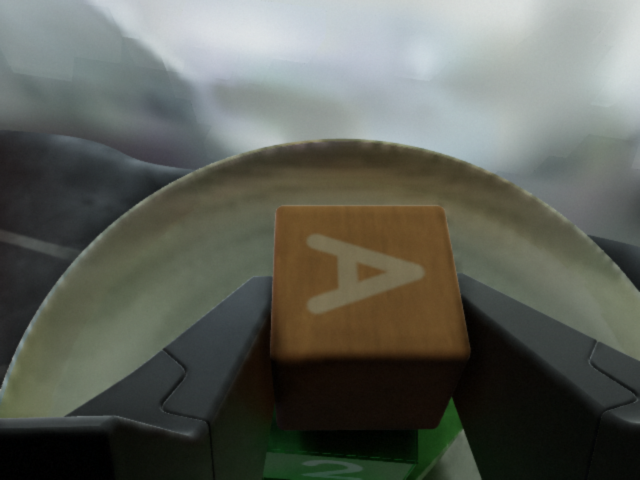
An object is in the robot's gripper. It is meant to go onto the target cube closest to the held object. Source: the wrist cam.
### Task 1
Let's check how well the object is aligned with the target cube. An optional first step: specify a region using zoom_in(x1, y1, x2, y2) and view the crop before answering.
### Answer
zoom_in(170, 170, 480, 480)
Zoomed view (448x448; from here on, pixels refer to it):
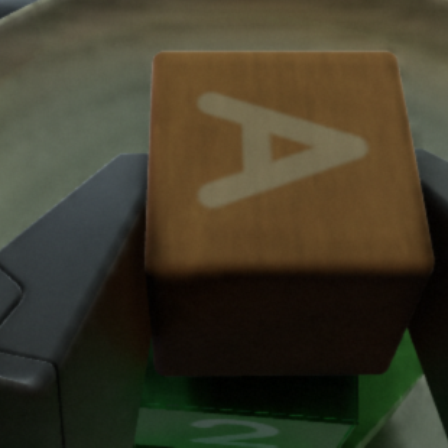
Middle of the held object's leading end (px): [266, 272]
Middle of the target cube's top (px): [244, 297]
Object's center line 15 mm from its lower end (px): [273, 214]
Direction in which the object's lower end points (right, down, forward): [-0.02, 0.61, 0.79]
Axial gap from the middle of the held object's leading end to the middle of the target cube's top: 3 mm
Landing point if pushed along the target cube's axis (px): [264, 279]
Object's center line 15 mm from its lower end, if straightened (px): [273, 229]
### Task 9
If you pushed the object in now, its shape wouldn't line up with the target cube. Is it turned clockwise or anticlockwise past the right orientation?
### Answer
It's turned anticlockwise past it.
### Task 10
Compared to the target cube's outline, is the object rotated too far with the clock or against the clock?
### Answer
against
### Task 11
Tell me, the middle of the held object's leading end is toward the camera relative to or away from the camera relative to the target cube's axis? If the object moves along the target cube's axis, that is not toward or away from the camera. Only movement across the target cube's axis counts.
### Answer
Away
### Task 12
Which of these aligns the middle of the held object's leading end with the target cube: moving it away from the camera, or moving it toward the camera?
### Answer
Toward
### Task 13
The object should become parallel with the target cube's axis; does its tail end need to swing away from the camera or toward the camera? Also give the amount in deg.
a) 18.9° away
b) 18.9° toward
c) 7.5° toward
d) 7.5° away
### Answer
c
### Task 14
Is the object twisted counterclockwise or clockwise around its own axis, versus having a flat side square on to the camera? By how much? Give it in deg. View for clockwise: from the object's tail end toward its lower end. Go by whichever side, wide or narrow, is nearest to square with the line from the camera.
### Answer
9.9° counterclockwise
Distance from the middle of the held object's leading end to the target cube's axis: 4 mm
